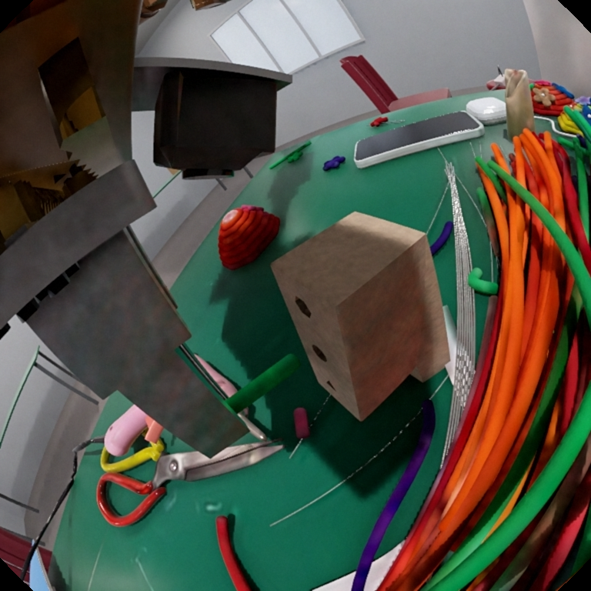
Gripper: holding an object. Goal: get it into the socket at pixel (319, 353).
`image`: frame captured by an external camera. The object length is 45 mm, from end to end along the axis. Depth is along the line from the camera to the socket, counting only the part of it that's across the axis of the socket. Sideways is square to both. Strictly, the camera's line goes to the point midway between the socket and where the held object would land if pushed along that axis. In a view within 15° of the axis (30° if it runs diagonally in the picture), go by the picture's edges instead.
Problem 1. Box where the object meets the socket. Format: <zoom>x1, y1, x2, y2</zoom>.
<zoom>220, 310, 350, 440</zoom>
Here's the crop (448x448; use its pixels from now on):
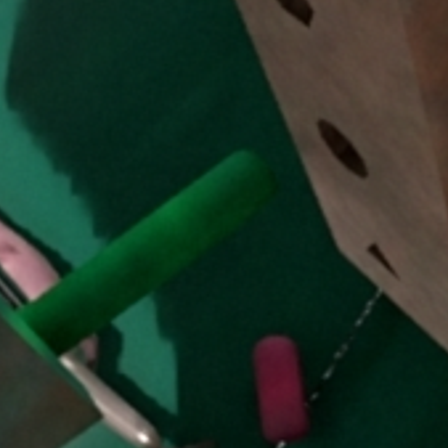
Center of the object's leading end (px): [265, 167]
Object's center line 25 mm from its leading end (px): [54, 323]
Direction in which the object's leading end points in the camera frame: [0.78, -0.54, 0.33]
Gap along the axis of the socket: 4.6 mm
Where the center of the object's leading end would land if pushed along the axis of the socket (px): [302, 138]
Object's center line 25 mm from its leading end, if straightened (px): [56, 324]
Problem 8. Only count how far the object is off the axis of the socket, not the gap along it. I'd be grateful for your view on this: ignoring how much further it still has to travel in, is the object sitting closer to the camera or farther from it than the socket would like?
farther
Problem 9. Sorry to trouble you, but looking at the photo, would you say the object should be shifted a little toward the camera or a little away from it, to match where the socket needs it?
toward
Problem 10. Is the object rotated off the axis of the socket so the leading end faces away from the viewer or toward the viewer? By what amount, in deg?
Away, 1°
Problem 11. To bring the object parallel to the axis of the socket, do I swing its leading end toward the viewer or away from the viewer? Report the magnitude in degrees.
Toward, 1°
